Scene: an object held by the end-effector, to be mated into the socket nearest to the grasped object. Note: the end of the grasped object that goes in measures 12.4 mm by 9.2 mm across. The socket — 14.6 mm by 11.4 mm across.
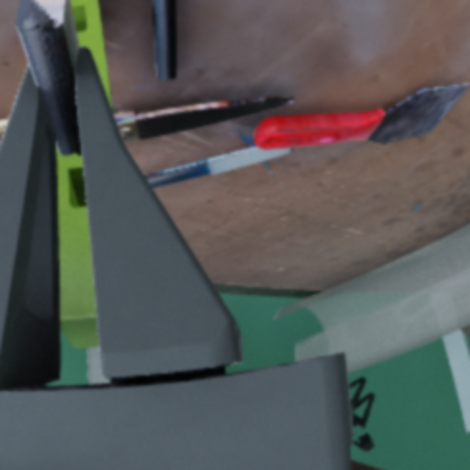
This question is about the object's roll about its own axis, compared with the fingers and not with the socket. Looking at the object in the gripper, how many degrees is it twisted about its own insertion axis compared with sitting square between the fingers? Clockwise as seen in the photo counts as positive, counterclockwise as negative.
7°
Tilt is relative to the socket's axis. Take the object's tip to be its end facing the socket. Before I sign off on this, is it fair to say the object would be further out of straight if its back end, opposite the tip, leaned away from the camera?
No
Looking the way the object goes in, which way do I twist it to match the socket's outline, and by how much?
Counterclockwise, 8°
